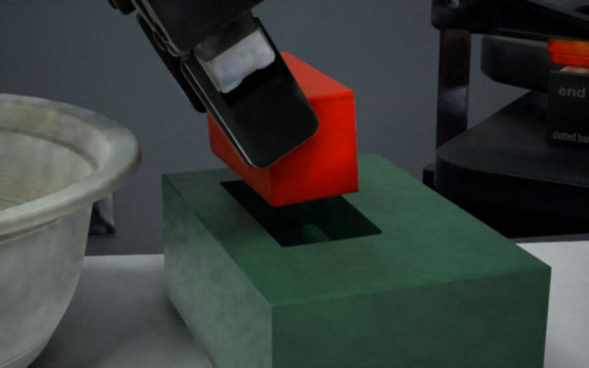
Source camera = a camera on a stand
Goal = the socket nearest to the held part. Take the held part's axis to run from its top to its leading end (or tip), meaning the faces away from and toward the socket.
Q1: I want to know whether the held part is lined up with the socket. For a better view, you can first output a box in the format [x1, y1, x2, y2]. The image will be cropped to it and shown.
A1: [140, 68, 440, 368]
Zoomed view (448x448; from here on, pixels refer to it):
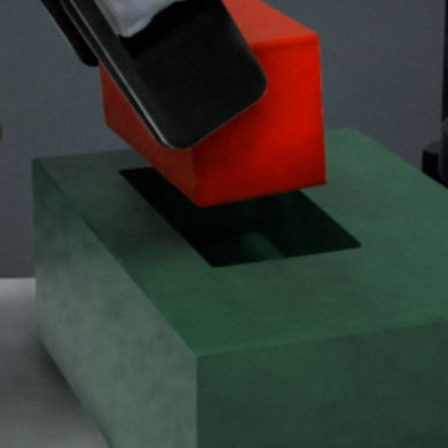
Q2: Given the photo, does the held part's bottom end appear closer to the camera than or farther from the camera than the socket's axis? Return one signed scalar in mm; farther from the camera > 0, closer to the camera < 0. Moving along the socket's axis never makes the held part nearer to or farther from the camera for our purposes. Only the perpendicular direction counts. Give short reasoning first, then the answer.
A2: Leading end at (216, 154), socket at (239, 206)
Gap along the axis ≈ 9.5 mm
Pushed straight in, it lands at (215, 199)
Its miss has a component of 7.1 px farther from the camera
Scale that way ≈ 1.6 px/mm
Offset = 7.1 / 1.6 = 4.4 mm
Answer: 4.4
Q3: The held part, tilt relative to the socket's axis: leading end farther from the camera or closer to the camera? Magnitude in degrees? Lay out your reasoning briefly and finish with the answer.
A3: If it were straight, the held part would be seen about 73° from end-on
It's seen about 71° from end-on
Its top leans 73 - 71 = 2° closer to the camera, so its leading end points farther from the camera
Answer: farther, 2°
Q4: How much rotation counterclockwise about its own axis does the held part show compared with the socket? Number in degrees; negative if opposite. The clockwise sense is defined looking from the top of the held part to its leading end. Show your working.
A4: Across its leading end, its midline runs from (148, 166) to (281, 142)
Matched to the socket, that would run from (148, 165) to (282, 143)
So it's rolled about 1° counterclockwise
Answer: 1
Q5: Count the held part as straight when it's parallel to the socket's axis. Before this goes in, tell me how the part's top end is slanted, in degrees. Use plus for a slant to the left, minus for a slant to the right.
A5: +3°
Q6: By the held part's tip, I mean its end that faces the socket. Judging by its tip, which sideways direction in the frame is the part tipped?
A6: Right
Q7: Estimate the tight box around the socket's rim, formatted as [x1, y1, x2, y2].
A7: [117, 156, 361, 267]
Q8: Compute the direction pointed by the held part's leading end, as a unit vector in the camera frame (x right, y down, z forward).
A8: [0.05, 0.94, 0.33]
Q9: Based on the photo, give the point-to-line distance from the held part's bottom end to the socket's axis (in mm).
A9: 6.4 mm
